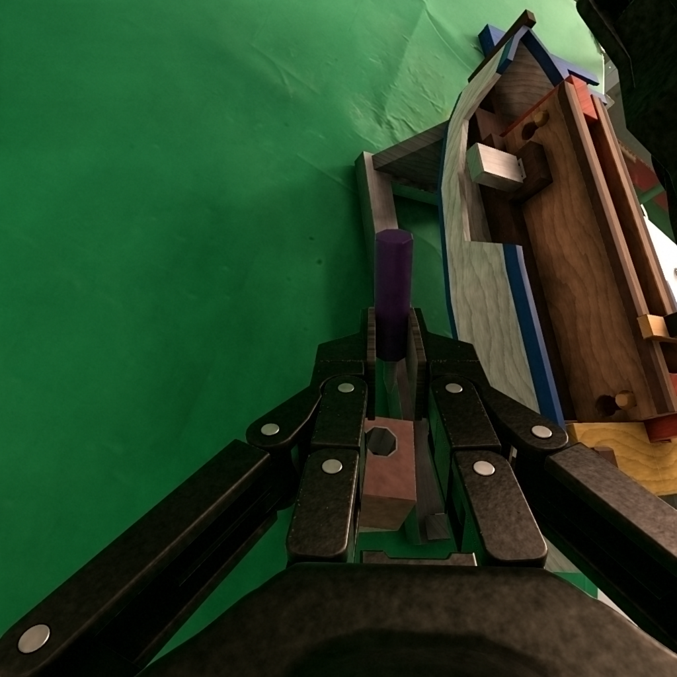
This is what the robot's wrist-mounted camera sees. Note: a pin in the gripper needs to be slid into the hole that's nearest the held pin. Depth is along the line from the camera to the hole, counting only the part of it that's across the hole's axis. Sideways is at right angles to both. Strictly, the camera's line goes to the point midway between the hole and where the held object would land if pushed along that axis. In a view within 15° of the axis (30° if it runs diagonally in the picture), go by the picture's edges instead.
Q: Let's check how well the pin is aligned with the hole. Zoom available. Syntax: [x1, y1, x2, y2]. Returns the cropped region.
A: [300, 280, 490, 470]
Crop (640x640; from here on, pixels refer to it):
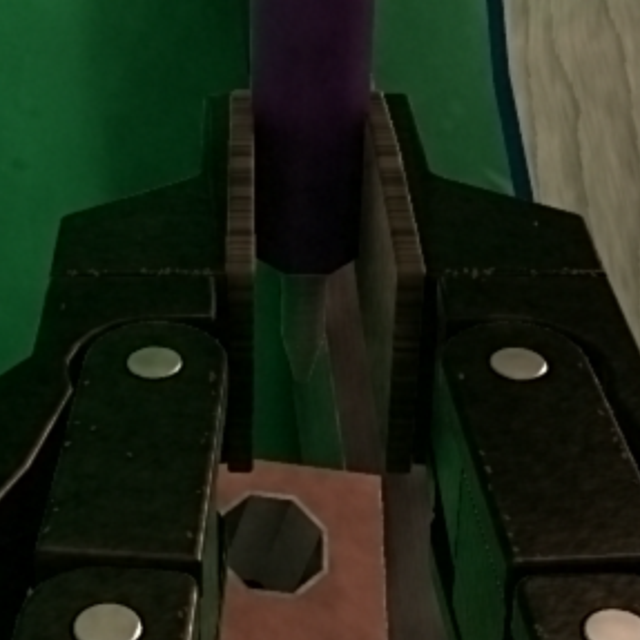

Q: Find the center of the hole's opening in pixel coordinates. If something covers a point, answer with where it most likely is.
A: (271, 543)

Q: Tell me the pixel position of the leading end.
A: (301, 378)

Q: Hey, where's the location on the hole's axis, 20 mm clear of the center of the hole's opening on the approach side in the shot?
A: (308, 453)

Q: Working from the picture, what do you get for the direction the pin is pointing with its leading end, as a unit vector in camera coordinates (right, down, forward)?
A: [0.03, 0.83, 0.55]

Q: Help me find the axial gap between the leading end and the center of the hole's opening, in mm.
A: 31.5 mm

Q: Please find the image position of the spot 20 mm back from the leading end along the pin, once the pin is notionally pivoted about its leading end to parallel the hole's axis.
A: (347, 261)

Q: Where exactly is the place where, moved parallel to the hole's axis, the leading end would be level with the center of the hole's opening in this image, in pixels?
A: (243, 527)

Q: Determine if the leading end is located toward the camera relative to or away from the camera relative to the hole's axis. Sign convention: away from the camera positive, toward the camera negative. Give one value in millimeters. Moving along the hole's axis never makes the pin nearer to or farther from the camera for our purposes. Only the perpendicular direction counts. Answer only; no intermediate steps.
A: +0.6

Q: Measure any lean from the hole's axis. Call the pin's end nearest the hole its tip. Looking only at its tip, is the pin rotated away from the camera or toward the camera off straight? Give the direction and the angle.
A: Toward the camera, 11°

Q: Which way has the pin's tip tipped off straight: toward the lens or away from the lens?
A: Toward the lens, by 11°.

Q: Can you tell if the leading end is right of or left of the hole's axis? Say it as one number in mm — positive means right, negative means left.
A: -3.7

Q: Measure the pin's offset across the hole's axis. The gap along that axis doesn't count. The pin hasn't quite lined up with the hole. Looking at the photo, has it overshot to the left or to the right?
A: It has overshot to the left.

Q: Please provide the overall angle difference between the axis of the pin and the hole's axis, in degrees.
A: 19 deg
